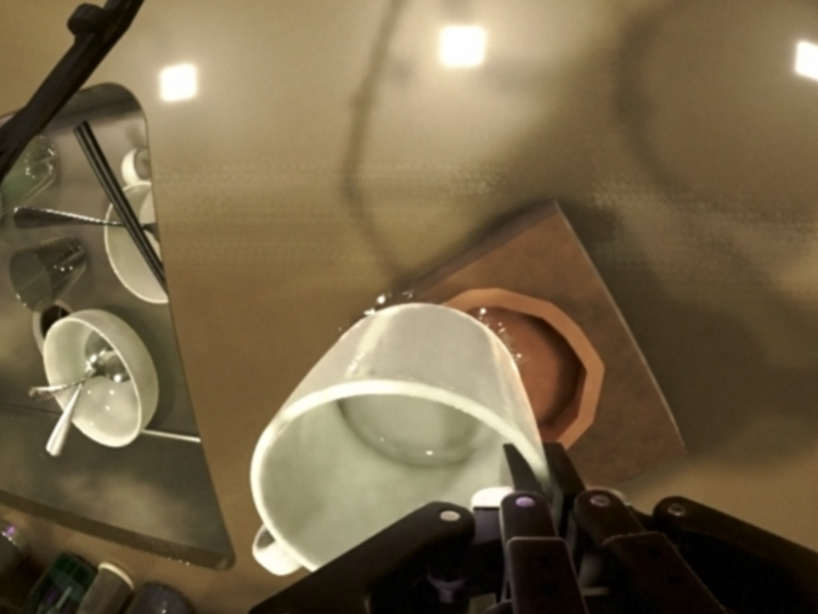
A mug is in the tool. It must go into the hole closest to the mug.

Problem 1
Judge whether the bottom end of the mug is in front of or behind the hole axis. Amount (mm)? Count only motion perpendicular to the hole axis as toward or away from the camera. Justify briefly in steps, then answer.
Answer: Leading end at [425, 385], hole at [498, 389]
Gap along the axis ≈ 35.8 mm
Pushed straight in, it lands at [438, 346]
Its miss has a component of 29.3 px toward the viewer
Scale that way ≈ 1.93 px/mm
Offset = 29.3 / 1.93 = 15.2 mm
Answer: 15.2 mm in front

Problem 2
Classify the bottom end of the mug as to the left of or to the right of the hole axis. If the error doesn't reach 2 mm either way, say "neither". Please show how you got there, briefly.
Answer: Leading end at [425, 385], hole at [498, 389]
Gap along the axis ≈ 35.8 mm
Pushed straight in, it lands at [438, 346]
Its miss has a component of 67.4 px to the left
Scale that way ≈ 2.2 px/mm
Offset = 67.4 / 2.2 = 30.6 mm
Answer: Left

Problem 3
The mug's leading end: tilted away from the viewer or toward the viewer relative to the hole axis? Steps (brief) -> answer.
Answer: If it were straight, the mug would be seen about 31° from end-on
It's seen about 33° from end-on
Its back end leans 33 - 31 = 2° away from the viewer, so its leading end points toward the viewer
Answer: Toward

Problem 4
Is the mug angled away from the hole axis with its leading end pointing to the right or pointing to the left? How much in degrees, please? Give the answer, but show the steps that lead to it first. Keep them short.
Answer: Leading end at [425, 385]
50 mm back along its center line: [408, 470]
If it were straight, that would be at [397, 464]
The difference has a component of 11.7 px to the right
At about 3.17 px/mm, that's 11.7 / 3.17 = 3.7 mm
Its back end leans asin(3.7 / 50) = 4° that way, so its leading end points to the left
Answer: 4° left

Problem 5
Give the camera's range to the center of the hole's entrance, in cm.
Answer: 24.6 cm

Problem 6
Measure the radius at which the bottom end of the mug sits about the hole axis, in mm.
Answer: 34.2

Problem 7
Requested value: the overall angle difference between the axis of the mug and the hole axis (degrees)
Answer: 5
